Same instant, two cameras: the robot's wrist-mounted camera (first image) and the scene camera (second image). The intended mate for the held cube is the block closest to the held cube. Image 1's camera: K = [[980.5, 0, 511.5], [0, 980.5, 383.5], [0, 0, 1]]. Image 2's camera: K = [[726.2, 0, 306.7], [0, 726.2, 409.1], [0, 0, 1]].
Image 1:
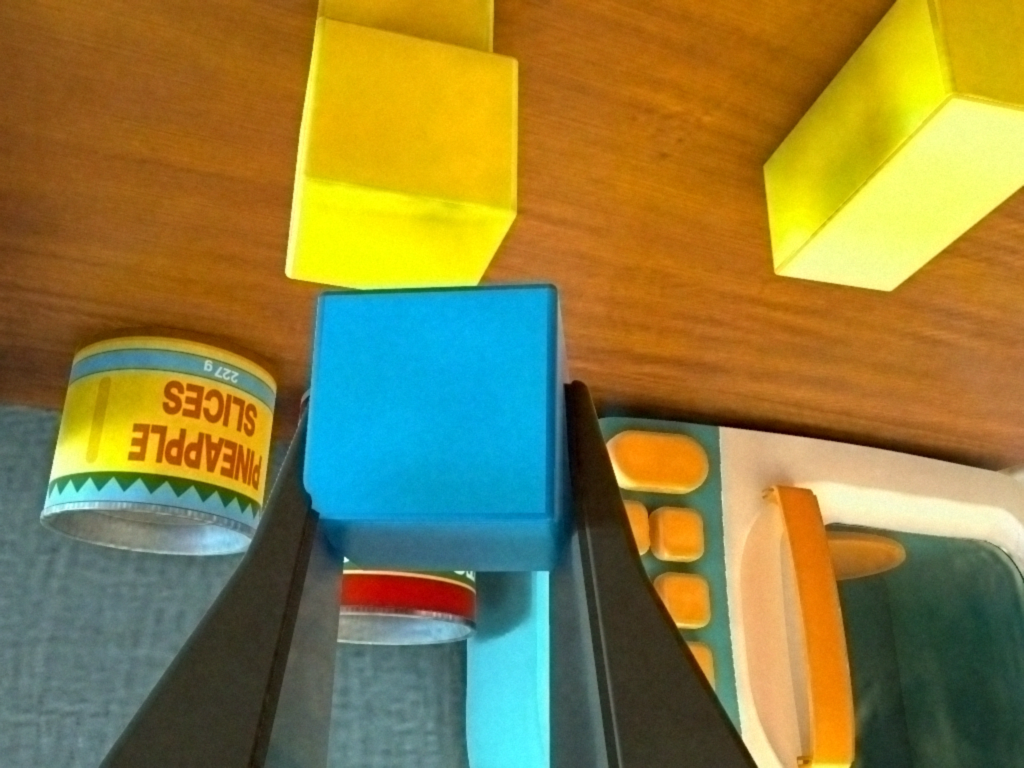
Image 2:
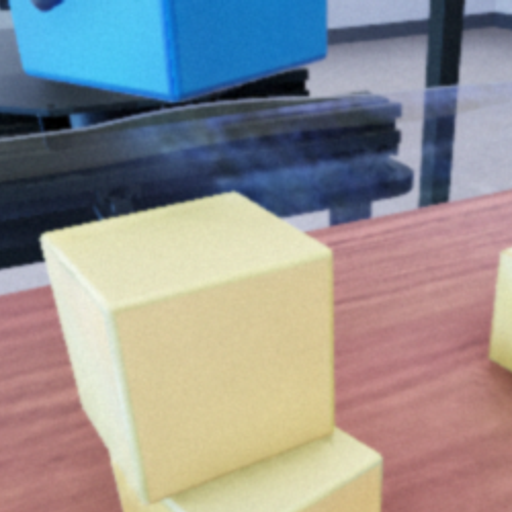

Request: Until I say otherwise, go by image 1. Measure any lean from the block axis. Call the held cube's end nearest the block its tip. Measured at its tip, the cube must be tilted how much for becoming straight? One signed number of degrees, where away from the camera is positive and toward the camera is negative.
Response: +2°
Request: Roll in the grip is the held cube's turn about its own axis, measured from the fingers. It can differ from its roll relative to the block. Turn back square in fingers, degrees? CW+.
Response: +10°
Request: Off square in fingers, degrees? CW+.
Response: -10°
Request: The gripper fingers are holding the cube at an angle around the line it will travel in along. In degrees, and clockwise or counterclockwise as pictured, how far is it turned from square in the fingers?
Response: 10 degrees, counterclockwise
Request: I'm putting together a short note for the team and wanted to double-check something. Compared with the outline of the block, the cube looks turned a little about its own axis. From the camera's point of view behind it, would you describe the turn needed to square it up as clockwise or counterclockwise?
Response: Clockwise
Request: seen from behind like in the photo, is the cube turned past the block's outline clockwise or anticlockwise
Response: anticlockwise
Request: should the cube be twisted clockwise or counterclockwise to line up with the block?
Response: clockwise
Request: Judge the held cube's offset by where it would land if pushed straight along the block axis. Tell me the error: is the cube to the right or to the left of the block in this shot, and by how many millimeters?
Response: To the right, 9.3 millimeters
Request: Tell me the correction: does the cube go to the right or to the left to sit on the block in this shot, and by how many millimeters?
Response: To the left, 9.3 millimeters
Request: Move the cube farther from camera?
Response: Yes
